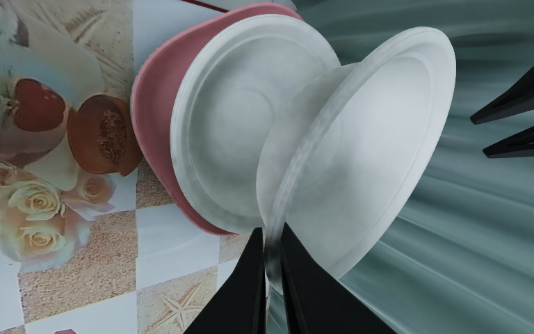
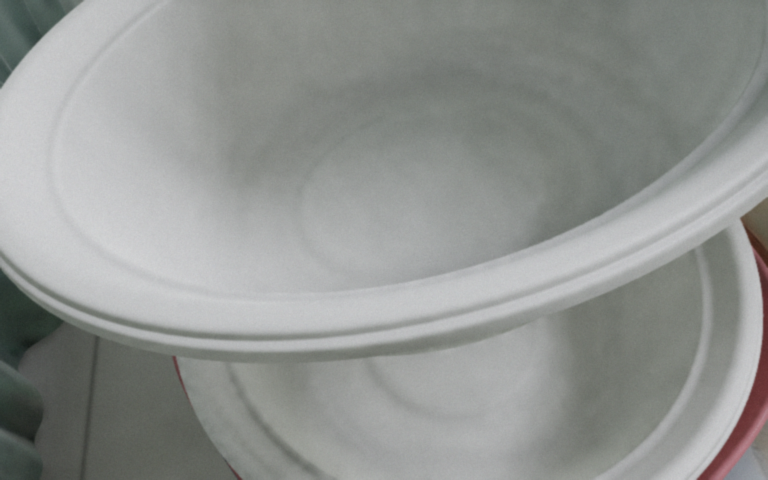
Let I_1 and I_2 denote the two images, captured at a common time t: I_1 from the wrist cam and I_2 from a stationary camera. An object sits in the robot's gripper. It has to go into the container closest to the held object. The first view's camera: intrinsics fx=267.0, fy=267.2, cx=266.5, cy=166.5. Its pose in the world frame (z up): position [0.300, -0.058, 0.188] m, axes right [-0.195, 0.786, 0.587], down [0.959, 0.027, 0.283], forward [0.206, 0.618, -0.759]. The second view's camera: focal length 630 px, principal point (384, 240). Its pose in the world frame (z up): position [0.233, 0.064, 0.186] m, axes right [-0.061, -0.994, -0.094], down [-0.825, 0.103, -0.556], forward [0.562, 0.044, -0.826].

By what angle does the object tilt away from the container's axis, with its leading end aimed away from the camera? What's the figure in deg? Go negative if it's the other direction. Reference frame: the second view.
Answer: -9.5

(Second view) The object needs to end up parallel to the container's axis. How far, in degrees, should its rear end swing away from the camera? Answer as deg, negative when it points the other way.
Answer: -9.5

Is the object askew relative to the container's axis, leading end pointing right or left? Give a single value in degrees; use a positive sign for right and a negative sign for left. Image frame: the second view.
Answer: 8.1

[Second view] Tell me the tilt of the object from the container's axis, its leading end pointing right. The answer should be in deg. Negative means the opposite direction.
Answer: 8.1

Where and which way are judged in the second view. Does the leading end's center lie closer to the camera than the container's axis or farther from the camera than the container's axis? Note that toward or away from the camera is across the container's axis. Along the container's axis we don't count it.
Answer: Farther

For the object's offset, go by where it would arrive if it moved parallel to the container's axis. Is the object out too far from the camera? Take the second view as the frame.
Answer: Yes
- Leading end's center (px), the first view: (310, 148)
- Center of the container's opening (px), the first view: (281, 136)
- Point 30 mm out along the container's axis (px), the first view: (315, 147)
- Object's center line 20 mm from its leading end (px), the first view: (338, 163)
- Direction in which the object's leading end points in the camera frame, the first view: [-0.64, -0.45, 0.63]
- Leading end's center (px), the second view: (423, 185)
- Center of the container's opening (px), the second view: (451, 247)
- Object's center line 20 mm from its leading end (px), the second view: (404, 109)
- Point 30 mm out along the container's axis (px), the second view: (451, 165)
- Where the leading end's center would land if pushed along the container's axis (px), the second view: (427, 242)
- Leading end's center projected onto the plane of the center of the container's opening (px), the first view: (287, 141)

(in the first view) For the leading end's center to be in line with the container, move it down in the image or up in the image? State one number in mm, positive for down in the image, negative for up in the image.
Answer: -1.5

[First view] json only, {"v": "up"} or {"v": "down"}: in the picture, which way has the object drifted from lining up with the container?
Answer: {"v": "down"}
